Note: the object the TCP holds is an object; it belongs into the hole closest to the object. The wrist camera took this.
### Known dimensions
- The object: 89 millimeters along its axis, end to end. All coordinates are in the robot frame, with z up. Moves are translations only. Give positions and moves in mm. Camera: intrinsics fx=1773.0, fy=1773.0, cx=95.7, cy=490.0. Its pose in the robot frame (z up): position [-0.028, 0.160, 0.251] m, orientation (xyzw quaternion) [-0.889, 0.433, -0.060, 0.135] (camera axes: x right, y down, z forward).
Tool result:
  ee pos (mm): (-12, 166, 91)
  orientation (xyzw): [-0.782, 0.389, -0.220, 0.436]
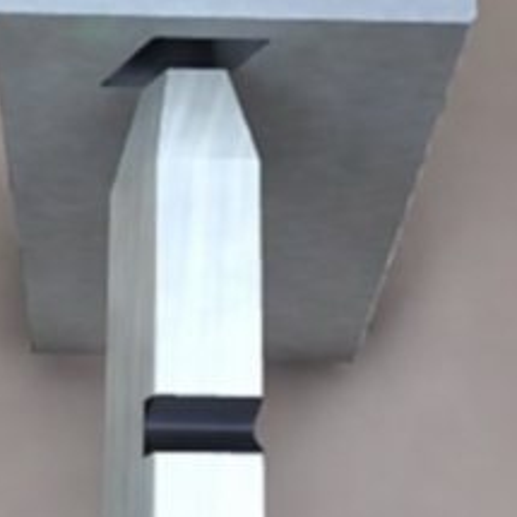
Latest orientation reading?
[-0.782, 0.389, -0.220, 0.436]
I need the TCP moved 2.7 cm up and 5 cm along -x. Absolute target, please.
(-62, 166, 118)
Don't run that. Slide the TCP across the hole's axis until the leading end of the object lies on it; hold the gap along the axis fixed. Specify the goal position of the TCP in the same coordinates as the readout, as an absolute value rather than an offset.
(-12, 166, 93)
